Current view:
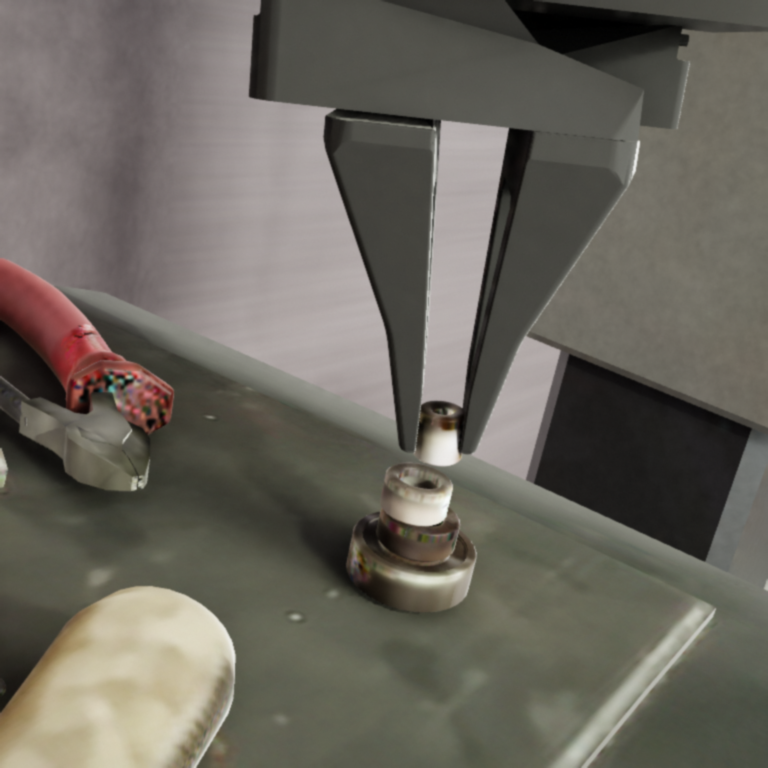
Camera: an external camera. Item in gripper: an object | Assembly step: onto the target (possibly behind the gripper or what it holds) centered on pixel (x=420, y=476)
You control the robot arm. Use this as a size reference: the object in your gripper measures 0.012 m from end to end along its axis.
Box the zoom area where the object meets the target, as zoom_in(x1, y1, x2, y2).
zoom_in(330, 360, 490, 520)
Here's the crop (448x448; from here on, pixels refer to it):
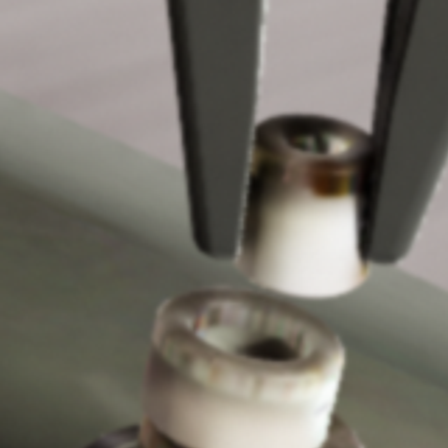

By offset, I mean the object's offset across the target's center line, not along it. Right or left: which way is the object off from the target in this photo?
It's off to the right.

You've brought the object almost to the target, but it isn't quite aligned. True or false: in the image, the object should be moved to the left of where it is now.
True

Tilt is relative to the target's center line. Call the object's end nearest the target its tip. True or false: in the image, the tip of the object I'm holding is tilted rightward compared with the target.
True

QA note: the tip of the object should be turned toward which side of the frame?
Left

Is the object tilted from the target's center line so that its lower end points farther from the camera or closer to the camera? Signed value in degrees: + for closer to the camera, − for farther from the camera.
-1
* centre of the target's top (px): (252, 326)
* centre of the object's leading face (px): (298, 271)
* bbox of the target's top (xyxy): [158, 282, 346, 374]
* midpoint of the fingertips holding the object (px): (301, 238)
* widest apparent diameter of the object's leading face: 138 px
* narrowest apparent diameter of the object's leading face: 60 px
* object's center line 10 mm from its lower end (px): (313, 159)
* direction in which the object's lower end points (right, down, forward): [-0.10, 0.92, 0.37]
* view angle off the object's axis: 65°
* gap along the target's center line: 0.0064 m
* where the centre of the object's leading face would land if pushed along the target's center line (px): (282, 340)
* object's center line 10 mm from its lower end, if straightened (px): (324, 160)
